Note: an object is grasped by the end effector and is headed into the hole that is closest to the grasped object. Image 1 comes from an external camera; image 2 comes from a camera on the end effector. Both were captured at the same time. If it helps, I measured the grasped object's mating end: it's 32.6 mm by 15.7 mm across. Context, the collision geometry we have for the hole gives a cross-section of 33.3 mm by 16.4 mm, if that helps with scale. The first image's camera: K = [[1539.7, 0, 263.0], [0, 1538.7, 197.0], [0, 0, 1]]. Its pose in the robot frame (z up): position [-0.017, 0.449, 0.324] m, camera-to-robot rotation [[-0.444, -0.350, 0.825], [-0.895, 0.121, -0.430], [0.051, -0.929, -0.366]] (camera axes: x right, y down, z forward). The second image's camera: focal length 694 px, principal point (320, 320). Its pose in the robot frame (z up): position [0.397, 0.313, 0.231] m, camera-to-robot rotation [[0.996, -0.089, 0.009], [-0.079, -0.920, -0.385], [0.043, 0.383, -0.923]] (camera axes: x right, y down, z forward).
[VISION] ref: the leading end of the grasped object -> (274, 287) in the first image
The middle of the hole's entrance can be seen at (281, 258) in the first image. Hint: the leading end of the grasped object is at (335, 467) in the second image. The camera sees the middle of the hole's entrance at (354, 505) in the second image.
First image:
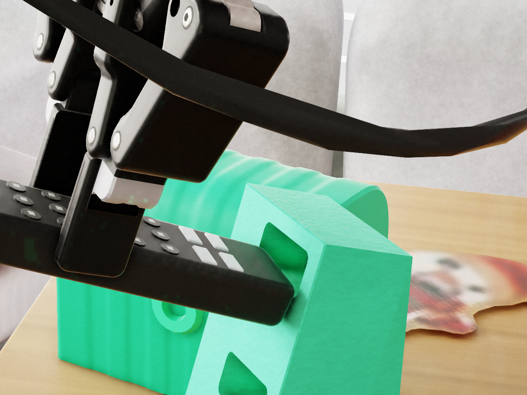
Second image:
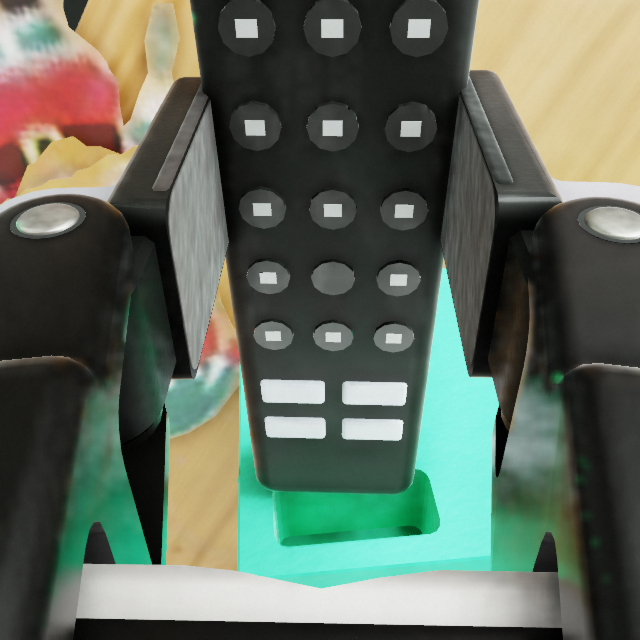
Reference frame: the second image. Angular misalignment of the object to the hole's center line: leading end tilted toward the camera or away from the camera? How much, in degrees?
away, 6°

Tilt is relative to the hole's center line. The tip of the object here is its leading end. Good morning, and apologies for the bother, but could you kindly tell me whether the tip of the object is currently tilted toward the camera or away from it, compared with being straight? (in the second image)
Away

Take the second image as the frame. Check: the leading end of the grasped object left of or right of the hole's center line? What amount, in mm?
left, 3.9 mm

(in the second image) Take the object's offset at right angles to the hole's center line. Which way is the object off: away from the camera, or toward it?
away

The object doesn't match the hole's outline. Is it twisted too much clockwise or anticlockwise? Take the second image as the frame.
clockwise

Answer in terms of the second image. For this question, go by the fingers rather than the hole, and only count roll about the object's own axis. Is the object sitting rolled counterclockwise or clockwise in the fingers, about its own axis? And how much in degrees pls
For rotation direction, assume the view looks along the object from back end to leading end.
clockwise, 1°
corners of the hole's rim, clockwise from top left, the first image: (266, 219), (309, 253), (295, 300), (254, 263)
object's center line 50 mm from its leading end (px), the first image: (144, 255)
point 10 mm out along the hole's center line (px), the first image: (255, 255)
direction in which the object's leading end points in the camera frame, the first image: [0.84, 0.23, 0.50]
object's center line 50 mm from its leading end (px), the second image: (334, 291)
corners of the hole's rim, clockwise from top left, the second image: (271, 481), (426, 467), (443, 532), (274, 548)
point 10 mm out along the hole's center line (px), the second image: (354, 473)
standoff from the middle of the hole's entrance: 1.2 mm
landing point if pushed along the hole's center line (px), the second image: (335, 470)
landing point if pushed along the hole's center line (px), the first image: (277, 288)
